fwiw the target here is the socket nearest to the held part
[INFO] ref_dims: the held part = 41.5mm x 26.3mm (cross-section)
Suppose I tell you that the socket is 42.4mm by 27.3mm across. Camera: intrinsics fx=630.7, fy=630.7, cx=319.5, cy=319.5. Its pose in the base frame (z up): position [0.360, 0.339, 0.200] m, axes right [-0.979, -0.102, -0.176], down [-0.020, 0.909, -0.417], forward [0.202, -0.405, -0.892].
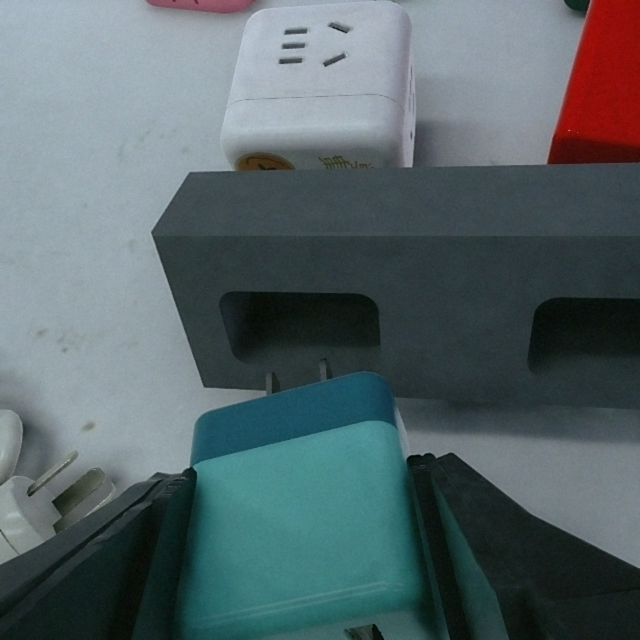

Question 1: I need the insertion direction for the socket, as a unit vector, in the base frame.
[0.00, -0.92, -0.40]
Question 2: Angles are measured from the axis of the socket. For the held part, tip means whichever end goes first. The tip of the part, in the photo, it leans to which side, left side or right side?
left
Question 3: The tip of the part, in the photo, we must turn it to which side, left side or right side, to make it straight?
right
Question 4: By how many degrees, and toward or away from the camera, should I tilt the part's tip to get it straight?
3 degrees, toward the camera.
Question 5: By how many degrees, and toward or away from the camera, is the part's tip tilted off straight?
3 degrees, away from the camera.
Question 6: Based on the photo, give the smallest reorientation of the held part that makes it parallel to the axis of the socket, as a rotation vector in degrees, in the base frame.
[1, 5, -12]
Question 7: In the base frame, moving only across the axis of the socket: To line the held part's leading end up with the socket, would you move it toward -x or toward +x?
+x
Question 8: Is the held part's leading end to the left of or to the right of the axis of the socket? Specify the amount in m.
0.002 m right
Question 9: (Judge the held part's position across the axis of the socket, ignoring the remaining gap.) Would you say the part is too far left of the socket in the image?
No
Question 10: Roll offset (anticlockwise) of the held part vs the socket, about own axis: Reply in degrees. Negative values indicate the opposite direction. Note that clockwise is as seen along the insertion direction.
+11
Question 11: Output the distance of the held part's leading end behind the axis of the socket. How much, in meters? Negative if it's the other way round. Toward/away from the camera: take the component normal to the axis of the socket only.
-0.010
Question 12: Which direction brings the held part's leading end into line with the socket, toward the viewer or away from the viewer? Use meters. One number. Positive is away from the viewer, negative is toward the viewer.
+0.010
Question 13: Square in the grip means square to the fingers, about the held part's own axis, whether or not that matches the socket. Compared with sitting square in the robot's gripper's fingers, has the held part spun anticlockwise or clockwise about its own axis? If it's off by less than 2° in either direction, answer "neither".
Anticlockwise
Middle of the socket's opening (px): [300, 331]
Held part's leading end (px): [299, 369]
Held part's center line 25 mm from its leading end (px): [303, 459]
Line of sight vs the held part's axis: 47°
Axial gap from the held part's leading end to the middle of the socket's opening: 0.022 m
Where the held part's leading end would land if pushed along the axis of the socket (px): [315, 308]
